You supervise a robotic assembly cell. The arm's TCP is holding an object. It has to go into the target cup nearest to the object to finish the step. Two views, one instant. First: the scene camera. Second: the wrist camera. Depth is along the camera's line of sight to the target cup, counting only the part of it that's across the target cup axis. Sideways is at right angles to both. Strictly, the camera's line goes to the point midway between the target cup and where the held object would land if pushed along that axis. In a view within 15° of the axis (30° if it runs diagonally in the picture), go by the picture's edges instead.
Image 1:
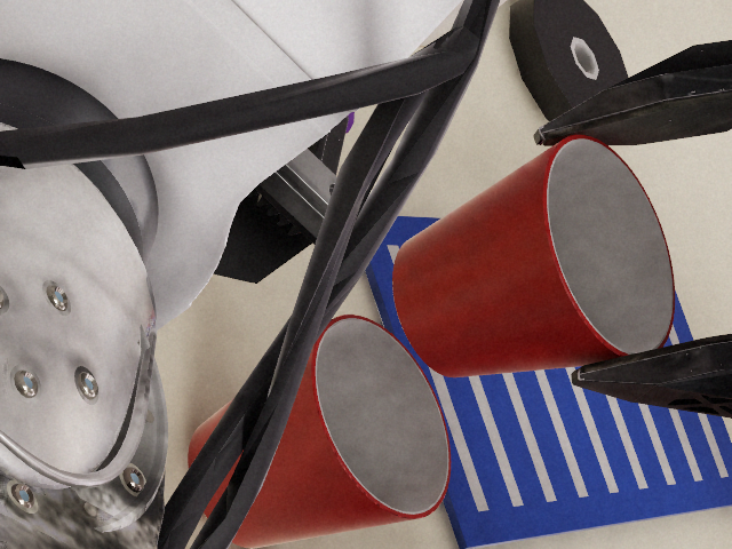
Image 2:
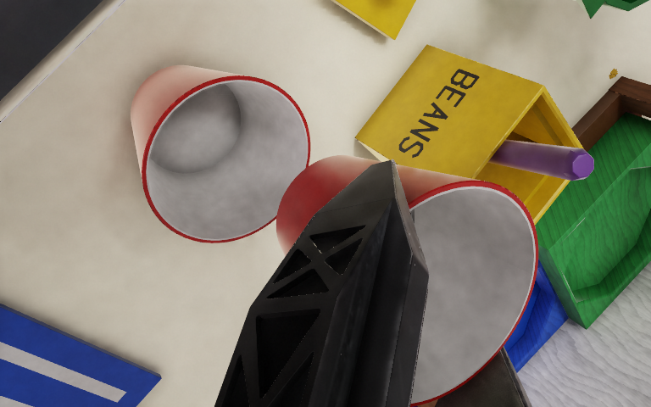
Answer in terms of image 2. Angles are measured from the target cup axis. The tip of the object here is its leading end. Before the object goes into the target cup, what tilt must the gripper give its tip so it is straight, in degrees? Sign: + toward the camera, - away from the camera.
+6°

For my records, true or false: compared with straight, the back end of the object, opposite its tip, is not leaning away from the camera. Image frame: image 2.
True

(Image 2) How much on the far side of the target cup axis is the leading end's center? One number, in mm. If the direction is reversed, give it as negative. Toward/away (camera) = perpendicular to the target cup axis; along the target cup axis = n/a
16.8
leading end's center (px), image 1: [436, 307]
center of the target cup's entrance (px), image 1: [383, 415]
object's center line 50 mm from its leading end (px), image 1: [611, 246]
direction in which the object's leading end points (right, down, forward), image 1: [-0.78, 0.28, 0.56]
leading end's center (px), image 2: [333, 214]
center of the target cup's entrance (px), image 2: [232, 164]
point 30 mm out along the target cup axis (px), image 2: [277, 207]
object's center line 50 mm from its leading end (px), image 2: [444, 301]
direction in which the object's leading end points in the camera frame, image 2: [-0.46, -0.35, 0.81]
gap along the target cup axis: 29.6 mm
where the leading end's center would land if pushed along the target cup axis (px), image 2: [285, 173]
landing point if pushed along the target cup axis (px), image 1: [342, 352]
